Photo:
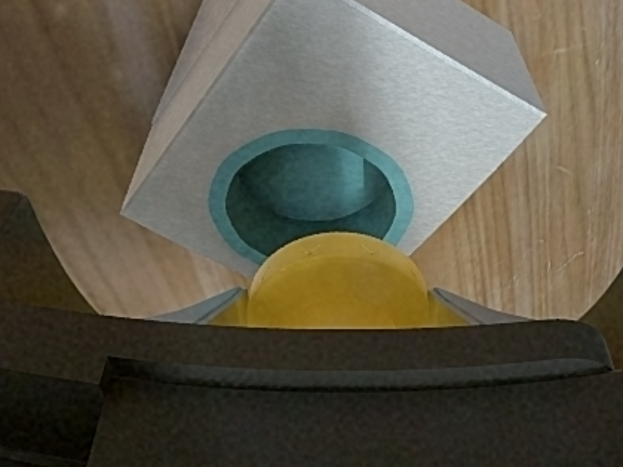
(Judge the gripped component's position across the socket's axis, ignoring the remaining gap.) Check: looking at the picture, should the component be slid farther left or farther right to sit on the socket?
Farther left
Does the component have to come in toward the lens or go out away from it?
in
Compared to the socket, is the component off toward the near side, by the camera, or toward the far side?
Toward the far side, 7 mm.
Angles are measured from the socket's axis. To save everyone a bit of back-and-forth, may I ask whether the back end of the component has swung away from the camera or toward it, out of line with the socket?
Toward
